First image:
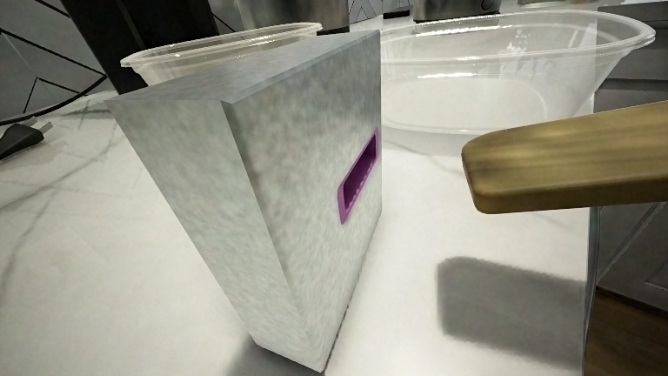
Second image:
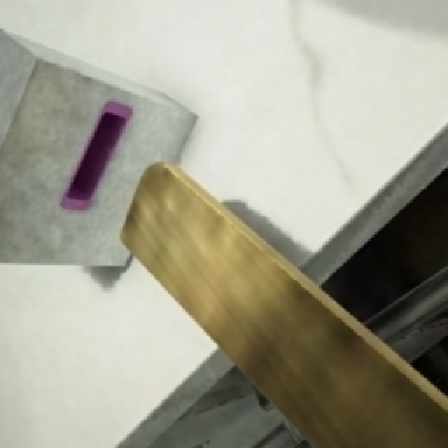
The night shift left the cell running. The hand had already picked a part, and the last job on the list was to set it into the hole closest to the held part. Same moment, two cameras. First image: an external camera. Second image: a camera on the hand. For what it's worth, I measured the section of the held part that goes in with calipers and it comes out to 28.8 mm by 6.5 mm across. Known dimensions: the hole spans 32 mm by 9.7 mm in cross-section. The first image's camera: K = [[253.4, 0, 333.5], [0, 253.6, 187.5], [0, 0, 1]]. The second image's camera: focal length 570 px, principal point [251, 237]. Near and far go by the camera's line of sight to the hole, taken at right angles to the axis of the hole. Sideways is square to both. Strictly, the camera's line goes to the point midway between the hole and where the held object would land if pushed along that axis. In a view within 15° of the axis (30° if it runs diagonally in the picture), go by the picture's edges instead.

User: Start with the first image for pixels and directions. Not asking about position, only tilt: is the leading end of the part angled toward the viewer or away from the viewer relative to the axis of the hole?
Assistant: Away
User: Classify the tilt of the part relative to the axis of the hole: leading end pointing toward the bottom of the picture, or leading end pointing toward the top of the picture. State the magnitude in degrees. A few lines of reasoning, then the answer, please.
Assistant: Leading end at [462, 170]
20 mm back along its center line: [562, 158]
If it were straight, that would be at [558, 179]
The difference has a component of 21.0 px toward the top of the picture
At about 4.45 px/mm, that's 21.0 / 4.45 = 4.7 mm
Its tail end leans asin(4.7 / 20) = 14° that way, so its leading end points toward the bottom of the picture
Final answer: 14° down
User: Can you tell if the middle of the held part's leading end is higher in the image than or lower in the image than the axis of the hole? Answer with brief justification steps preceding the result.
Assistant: Leading end at [462, 170], hole at [362, 169]
Gap along the axis ≈ 27.1 mm
Pushed straight in, it lands at [362, 161]
Its miss has a component of 7.8 px toward the top of the picture
Scale that way ≈ 3.33 px/mm
Offset = 7.8 / 3.33 = 2.3 mm
Final answer: Higher
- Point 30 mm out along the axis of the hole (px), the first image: [473, 180]
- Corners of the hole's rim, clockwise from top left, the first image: [375, 132], [376, 157], [345, 215], [342, 185]
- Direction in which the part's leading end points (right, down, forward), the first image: [-0.87, 0.10, 0.48]
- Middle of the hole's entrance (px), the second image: [96, 158]
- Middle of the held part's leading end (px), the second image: [141, 195]
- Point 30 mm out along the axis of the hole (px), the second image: [150, 203]
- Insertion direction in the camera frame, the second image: [-0.69, -0.53, 0.49]
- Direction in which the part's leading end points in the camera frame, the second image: [-0.55, -0.47, 0.69]
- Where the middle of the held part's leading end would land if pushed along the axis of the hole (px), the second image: [91, 154]
